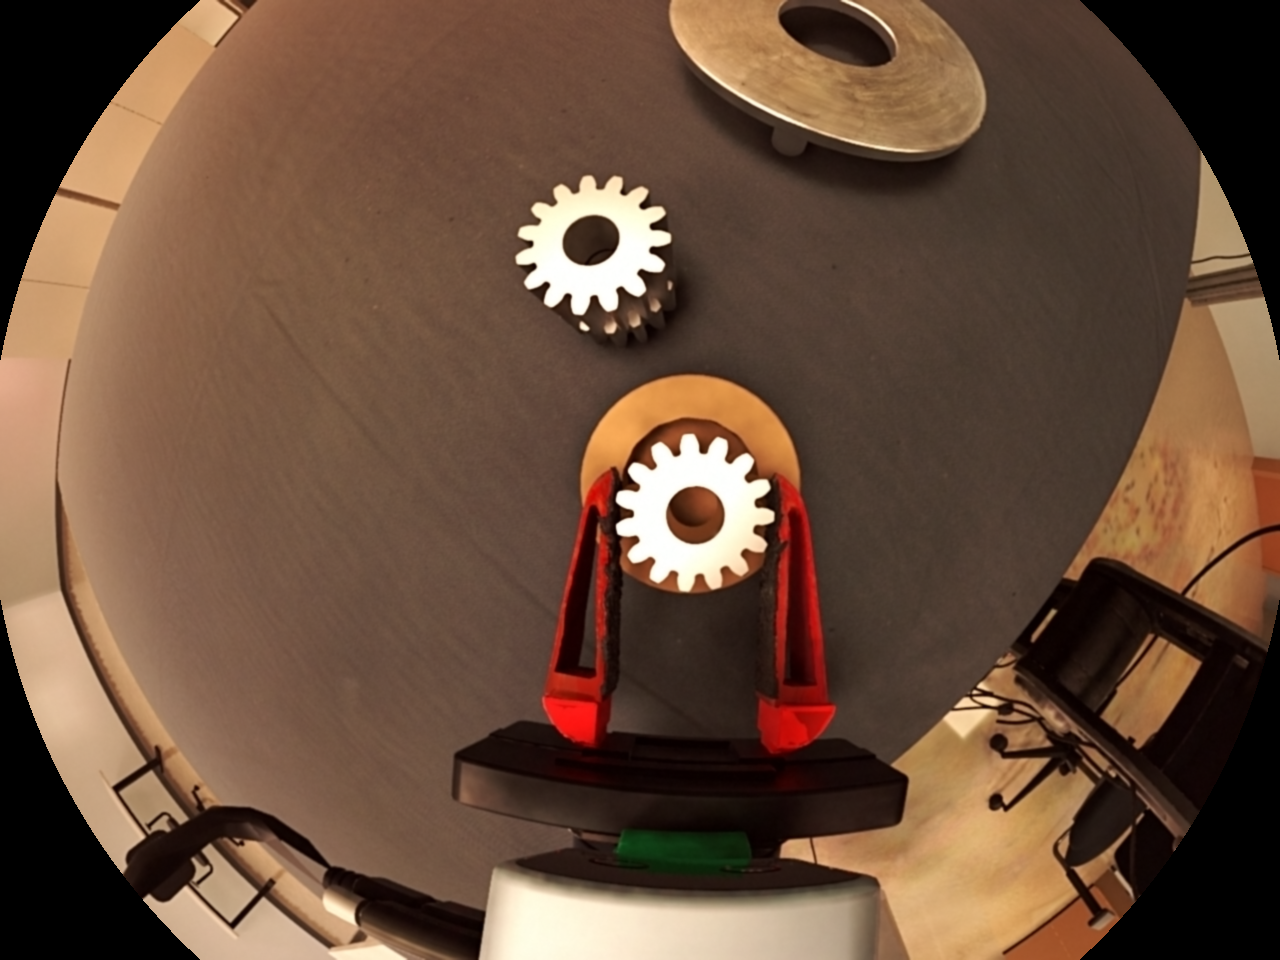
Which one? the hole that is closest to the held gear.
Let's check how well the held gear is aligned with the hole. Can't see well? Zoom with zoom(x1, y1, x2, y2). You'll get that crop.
zoom(530, 350, 780, 600)
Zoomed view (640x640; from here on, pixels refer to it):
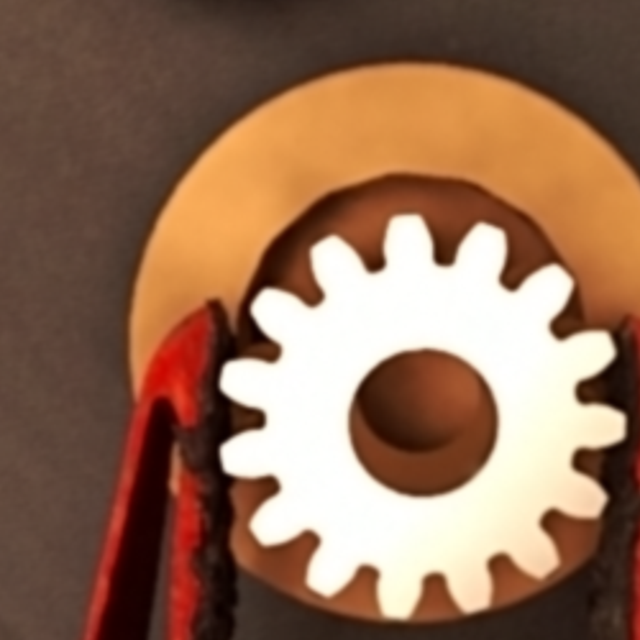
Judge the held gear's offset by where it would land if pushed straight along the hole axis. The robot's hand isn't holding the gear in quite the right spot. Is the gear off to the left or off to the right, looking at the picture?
It's off to the right.
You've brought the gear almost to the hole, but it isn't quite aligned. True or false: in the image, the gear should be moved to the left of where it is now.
True
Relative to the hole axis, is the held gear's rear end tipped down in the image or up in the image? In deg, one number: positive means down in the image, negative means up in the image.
-2
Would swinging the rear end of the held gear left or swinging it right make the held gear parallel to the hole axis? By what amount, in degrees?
0°
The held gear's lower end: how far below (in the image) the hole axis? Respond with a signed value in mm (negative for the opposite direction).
4.5
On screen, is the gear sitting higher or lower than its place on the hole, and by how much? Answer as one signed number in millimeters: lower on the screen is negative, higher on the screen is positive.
-4.5 mm
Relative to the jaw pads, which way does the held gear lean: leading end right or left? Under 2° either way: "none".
none
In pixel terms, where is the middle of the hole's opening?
(412, 352)
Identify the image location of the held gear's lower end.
(418, 391)
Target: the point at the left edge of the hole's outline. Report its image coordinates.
(233, 349)
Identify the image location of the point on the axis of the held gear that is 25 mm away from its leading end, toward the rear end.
(423, 422)
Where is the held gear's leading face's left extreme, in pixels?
(246, 389)
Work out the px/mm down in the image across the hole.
7.9
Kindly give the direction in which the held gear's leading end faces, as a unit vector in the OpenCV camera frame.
[0.10, -0.08, 0.99]
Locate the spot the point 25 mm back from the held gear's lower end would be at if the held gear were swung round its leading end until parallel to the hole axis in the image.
(421, 432)
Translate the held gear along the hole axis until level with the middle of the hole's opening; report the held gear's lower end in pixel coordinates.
(417, 388)
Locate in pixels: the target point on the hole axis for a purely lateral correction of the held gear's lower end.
(412, 355)
